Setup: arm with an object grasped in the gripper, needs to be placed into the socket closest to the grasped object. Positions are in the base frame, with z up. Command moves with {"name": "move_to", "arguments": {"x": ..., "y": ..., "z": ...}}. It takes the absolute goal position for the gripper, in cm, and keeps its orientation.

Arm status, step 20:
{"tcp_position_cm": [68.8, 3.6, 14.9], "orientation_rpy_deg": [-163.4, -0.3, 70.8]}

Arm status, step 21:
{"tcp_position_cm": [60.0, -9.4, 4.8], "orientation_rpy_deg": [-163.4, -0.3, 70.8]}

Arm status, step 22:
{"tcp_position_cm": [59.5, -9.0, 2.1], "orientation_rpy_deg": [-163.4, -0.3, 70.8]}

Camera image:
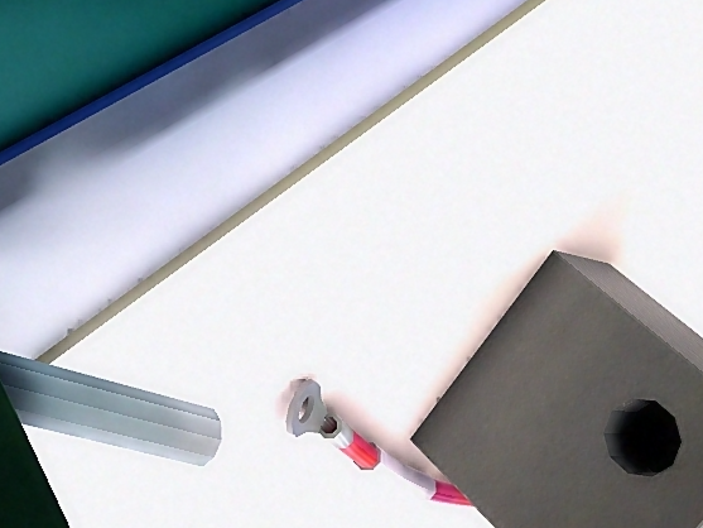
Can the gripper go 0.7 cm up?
{"name": "move_to", "arguments": {"x": 59.5, "y": -9.0, "z": 2.8}}
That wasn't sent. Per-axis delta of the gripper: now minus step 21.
[-0.5, 0.4, -2.7]
